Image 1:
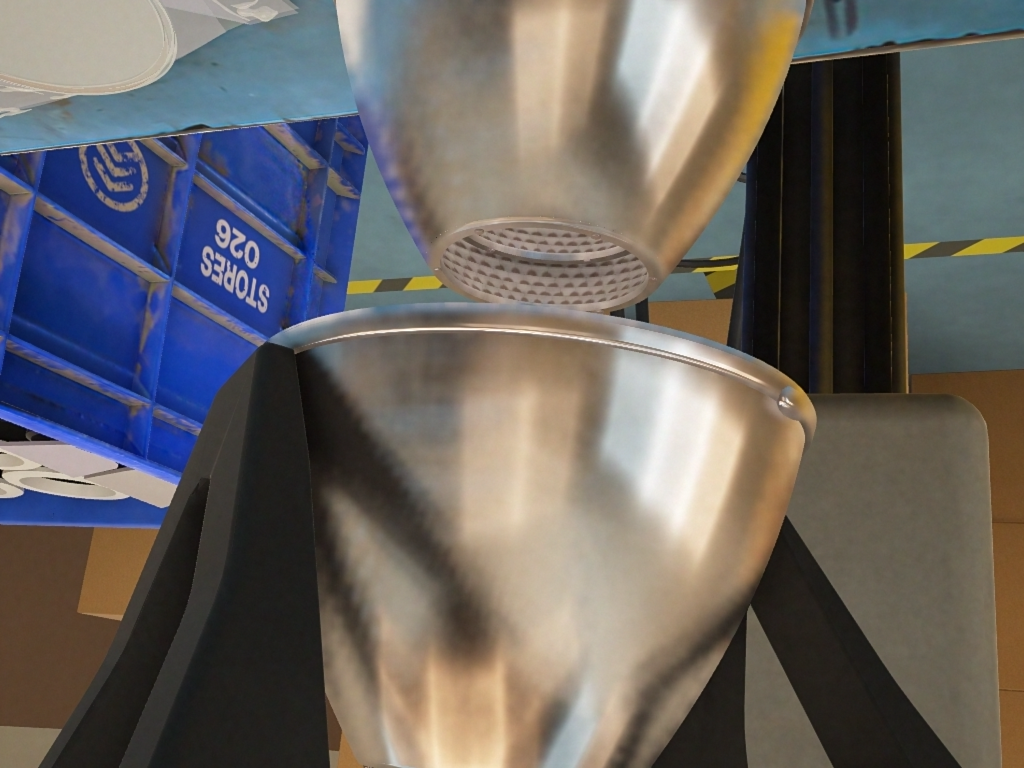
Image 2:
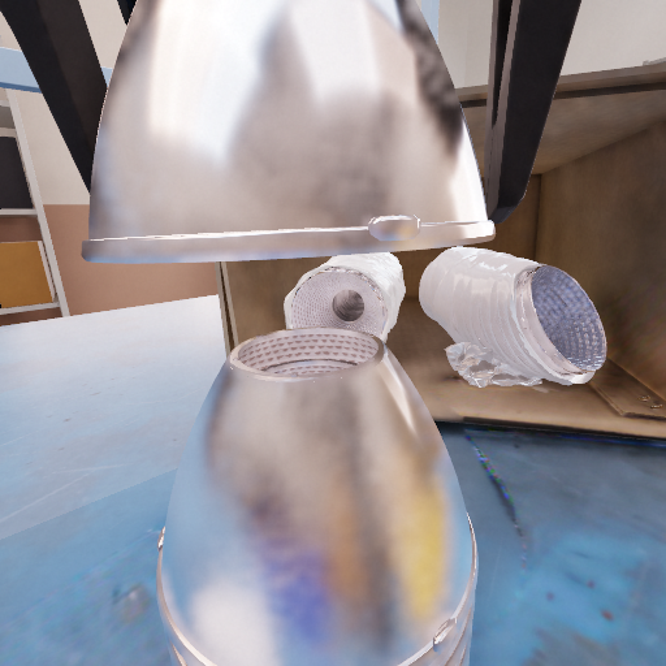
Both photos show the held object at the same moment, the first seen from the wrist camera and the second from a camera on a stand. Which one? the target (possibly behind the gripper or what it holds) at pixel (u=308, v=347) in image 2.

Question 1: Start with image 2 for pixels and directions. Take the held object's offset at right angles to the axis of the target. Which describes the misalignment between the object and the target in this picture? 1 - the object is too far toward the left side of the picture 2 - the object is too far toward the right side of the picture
1
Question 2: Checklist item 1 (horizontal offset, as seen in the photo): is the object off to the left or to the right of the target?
Left
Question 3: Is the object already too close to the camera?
No
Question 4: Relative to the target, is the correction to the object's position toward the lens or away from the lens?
Toward the lens
